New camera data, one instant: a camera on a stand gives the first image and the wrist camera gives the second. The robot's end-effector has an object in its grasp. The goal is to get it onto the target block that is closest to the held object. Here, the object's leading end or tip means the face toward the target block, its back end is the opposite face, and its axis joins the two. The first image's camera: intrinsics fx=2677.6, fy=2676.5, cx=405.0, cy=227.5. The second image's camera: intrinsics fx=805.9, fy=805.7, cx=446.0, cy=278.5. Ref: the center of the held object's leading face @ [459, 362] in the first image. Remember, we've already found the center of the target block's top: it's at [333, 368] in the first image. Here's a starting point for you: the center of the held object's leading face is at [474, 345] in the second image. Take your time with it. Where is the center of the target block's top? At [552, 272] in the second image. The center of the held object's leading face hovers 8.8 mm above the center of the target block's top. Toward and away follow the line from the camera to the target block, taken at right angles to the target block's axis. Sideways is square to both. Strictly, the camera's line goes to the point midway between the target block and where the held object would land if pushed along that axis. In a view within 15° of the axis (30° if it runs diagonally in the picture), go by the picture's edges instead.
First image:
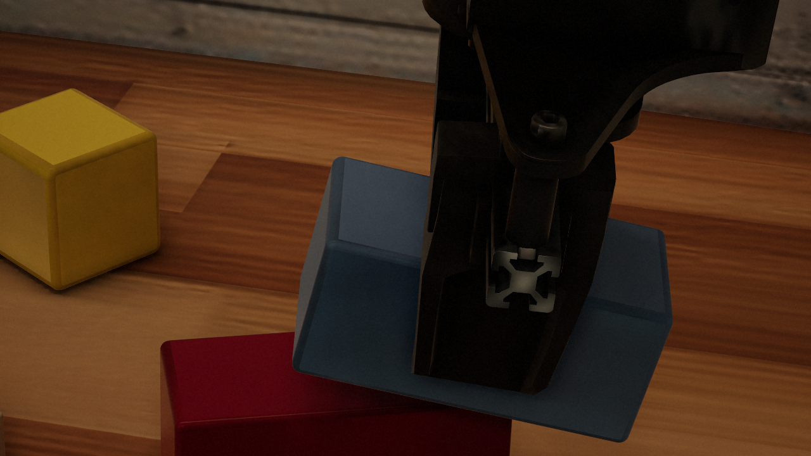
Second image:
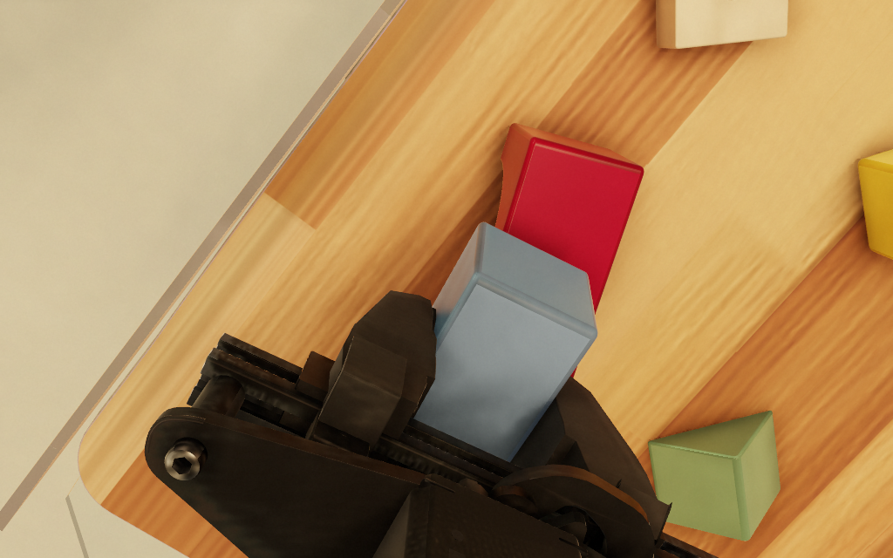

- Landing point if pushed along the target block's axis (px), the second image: [469, 332]
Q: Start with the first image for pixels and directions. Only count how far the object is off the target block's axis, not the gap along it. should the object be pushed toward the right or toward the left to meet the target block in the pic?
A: toward the left
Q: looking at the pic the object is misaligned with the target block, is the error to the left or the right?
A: to the right
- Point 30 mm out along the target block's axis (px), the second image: [585, 312]
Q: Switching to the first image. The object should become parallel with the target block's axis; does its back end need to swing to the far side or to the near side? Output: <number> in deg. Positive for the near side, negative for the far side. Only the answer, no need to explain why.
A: -6
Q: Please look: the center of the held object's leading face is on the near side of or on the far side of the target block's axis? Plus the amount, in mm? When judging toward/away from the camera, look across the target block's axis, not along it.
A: Near side, 12 mm
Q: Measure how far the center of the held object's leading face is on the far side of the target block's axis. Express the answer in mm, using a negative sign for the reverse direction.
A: -12
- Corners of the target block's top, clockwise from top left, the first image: [158, 338], [482, 314], [515, 398], [174, 425]
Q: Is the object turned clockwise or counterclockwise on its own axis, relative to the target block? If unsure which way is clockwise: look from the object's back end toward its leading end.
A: Clockwise
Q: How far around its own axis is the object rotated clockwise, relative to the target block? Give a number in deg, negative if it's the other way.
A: 11
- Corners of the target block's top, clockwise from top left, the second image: [531, 135], [648, 168], [570, 394], [460, 370]
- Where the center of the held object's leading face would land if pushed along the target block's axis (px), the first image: [458, 405]
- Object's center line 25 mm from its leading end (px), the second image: [467, 407]
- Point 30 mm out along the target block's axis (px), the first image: [335, 222]
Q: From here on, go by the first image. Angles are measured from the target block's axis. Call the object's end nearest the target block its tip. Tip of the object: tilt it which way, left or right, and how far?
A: 13° to the right
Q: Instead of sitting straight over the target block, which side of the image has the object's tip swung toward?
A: Left
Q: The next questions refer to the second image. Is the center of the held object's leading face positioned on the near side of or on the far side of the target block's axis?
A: Far side
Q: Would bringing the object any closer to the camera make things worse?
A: No
